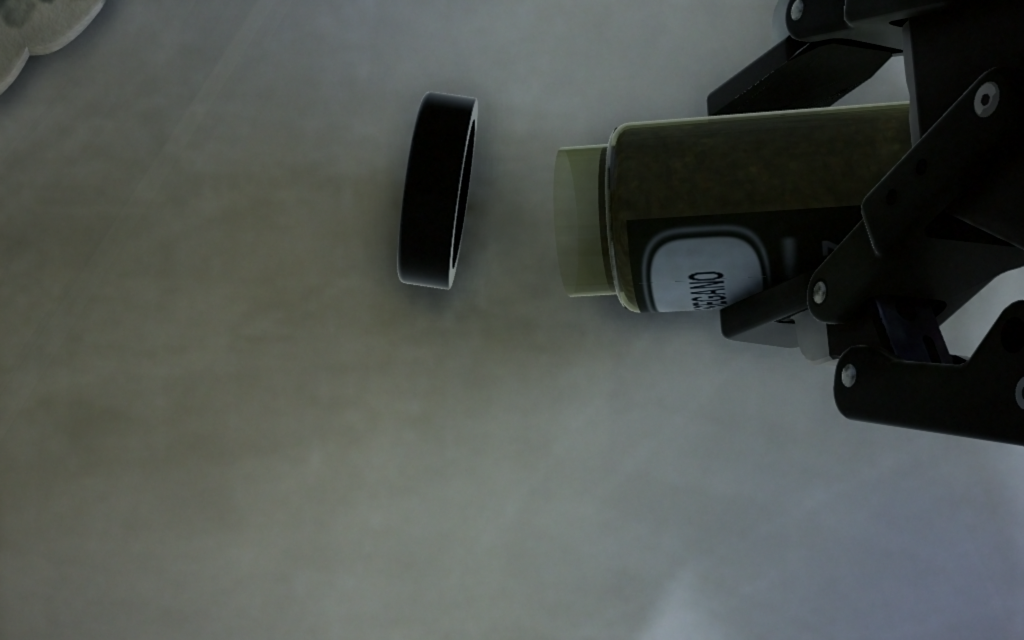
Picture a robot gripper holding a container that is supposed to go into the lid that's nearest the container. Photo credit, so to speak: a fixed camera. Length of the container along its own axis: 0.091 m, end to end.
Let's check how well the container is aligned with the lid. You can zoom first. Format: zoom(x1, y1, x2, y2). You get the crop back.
zoom(380, 0, 970, 590)
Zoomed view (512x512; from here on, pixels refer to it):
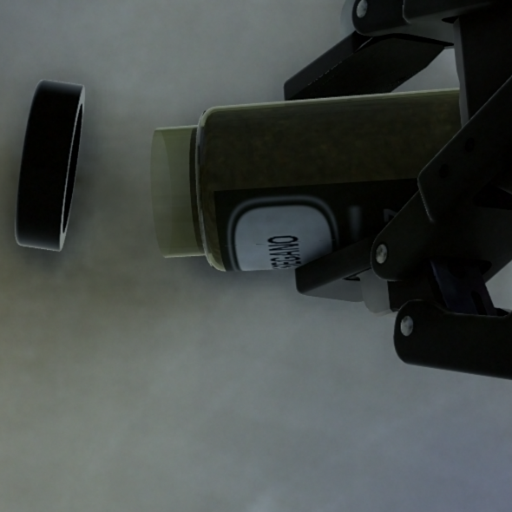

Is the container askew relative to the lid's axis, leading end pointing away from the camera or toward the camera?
Away

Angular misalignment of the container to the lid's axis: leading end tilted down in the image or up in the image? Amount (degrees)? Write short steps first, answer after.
Leading end at [161, 192]
50 mm back along its center line: [351, 180]
If it were straight, that would be at [347, 219]
The difference has a component of 39.0 px up in the image
At about 3.81 px/mm, that's 39.0 / 3.81 = 10.2 mm
Its rear end leans asin(10.2 / 50) = 12° that way, so its leading end points down in the image
Answer: Down, 12°

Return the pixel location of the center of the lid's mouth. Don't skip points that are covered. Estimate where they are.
[72, 168]

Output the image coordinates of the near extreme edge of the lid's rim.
[68, 167]

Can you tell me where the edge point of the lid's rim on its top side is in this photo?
[82, 102]

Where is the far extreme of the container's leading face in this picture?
[171, 191]

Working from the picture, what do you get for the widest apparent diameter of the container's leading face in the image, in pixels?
129 px

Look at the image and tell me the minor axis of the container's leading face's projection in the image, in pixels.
20 px

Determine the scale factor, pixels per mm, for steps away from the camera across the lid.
0.2

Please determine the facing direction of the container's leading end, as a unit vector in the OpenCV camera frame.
[-0.98, 0.05, 0.20]

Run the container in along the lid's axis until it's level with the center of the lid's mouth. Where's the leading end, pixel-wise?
[71, 179]

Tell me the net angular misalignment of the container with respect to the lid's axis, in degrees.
15°
